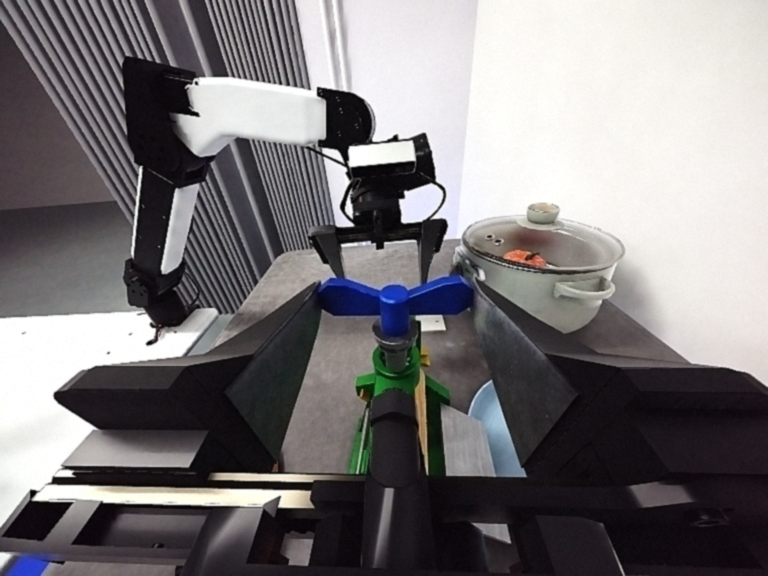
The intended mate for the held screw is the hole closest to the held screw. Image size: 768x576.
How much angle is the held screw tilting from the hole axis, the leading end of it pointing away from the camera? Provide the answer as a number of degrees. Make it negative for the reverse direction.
1

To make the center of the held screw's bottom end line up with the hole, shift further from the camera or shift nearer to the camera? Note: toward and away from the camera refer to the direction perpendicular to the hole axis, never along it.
Further

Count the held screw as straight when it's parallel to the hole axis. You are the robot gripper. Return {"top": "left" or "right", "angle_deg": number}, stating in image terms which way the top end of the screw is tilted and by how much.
{"top": "right", "angle_deg": 2}

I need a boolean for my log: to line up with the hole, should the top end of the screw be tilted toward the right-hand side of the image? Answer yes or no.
no

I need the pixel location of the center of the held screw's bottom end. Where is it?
[396, 365]

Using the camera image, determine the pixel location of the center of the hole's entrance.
[395, 355]

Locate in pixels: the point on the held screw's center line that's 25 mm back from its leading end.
[395, 334]

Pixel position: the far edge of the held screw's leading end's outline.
[395, 357]

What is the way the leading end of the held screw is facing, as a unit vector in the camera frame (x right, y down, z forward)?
[0.04, 0.83, 0.56]

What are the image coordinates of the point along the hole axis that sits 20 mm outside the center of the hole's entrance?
[394, 331]

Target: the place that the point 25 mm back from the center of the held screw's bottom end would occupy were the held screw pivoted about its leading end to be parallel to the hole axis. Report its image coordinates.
[394, 333]

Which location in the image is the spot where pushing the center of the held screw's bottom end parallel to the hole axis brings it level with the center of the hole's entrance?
[396, 368]

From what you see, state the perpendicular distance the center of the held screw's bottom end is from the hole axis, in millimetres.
10.0 mm
